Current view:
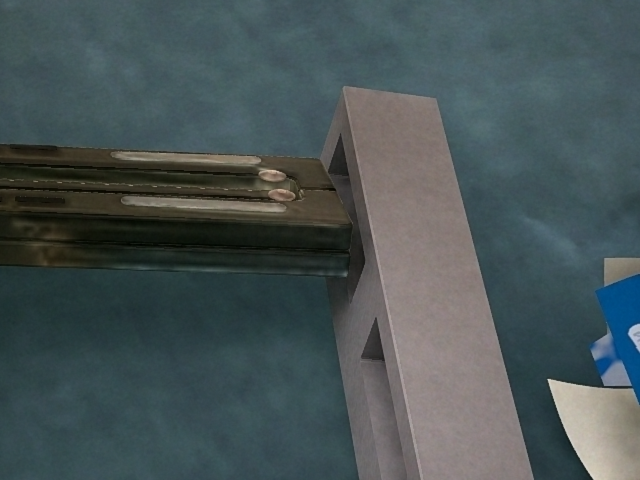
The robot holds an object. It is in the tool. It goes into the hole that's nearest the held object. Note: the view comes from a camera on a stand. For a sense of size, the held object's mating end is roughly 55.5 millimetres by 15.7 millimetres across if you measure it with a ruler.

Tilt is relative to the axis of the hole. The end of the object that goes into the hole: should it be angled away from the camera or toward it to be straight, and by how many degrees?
Away from the camera, 3°

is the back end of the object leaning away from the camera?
yes

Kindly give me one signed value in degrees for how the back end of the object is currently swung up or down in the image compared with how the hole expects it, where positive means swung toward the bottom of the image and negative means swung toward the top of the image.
+4°
